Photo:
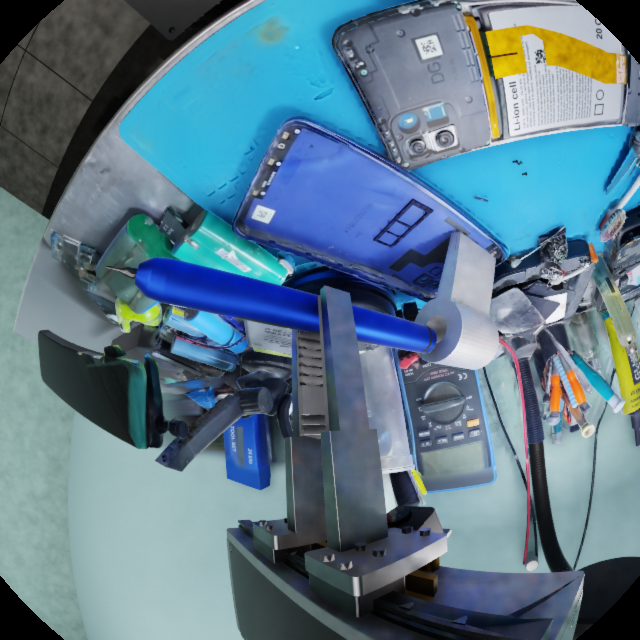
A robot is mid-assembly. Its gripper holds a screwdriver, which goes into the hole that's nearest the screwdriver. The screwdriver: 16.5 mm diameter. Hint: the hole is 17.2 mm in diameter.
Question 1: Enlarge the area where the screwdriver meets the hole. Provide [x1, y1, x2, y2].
[330, 250, 470, 390]
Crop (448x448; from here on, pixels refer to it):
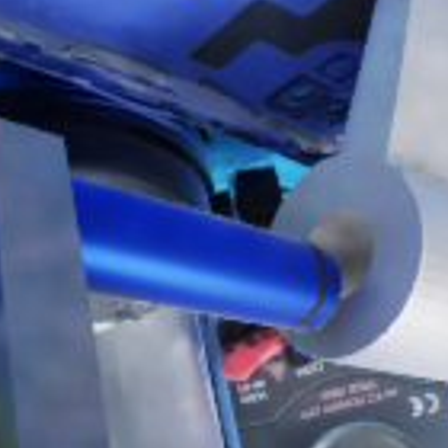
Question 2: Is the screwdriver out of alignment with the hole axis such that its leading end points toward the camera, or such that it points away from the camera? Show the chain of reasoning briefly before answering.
If it were straight, the screwdriver would be seen about 42° from end-on
It's seen about 38° from end-on
Its back end leans 42 - 38 = 4° toward the camera, so its leading end points away from the camera
So: Away
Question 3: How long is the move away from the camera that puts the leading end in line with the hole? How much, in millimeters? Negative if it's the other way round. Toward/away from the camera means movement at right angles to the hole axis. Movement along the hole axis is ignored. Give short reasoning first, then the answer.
Leading end at (311, 288), hole at (337, 253)
Gap along the axis ≈ 3.2 mm
Pushed straight in, it lands at (322, 291)
Its miss has a component of 4.7 px away from the camera
Scale that way ≈ 3.92 px/mm
Offset = 4.7 / 3.92 = 1.2 mm
So: -1.2
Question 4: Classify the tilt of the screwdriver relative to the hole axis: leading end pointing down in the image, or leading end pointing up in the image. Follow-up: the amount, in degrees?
1° up
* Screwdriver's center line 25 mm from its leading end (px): (222, 267)
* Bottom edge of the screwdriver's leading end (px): (300, 330)
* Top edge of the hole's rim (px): (349, 209)
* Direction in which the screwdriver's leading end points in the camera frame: [0.85, 0.19, 0.49]
